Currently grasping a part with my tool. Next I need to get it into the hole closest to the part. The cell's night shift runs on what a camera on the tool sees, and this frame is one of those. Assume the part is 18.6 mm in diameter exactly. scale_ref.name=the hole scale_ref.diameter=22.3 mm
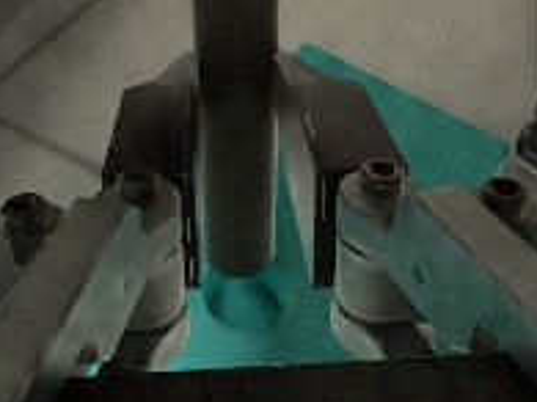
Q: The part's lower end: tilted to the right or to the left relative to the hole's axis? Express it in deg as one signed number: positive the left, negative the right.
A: 0.3
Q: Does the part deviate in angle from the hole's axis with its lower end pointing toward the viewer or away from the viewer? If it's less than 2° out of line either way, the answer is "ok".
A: Toward
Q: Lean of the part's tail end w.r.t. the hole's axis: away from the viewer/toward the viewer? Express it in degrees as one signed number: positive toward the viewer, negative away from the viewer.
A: -12.9
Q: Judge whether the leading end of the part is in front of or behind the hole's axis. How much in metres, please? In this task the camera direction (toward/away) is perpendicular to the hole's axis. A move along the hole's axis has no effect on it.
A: Behind, 0.0044 m
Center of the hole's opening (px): [243, 289]
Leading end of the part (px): [238, 250]
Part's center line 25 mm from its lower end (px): [237, 176]
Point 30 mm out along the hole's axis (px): [242, 227]
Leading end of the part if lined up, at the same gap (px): [242, 265]
